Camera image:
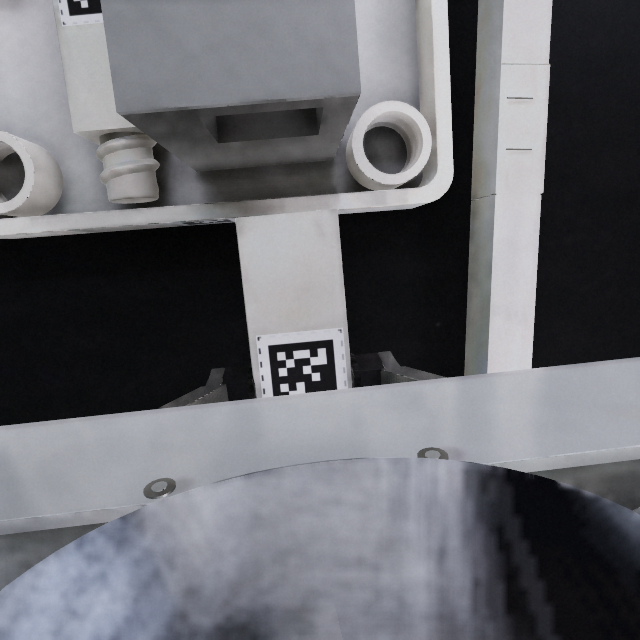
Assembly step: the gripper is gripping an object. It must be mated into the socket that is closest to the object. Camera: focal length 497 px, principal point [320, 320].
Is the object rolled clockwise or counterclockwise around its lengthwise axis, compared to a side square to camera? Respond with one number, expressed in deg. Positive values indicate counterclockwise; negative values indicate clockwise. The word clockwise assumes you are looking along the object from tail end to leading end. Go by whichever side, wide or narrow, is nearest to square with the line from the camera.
1
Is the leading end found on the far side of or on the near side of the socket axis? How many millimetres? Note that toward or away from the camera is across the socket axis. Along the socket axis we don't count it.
far side, 2 mm
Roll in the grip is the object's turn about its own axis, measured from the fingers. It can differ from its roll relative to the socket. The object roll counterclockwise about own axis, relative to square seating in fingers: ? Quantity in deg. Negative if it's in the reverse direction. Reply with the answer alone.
1
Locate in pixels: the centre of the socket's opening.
[265, 127]
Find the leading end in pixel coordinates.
[287, 217]
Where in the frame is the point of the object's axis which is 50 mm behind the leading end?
[302, 369]
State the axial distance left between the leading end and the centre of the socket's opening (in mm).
27 mm
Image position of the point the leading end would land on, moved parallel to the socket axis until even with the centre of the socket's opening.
[278, 127]
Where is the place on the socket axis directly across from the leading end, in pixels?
[274, 217]
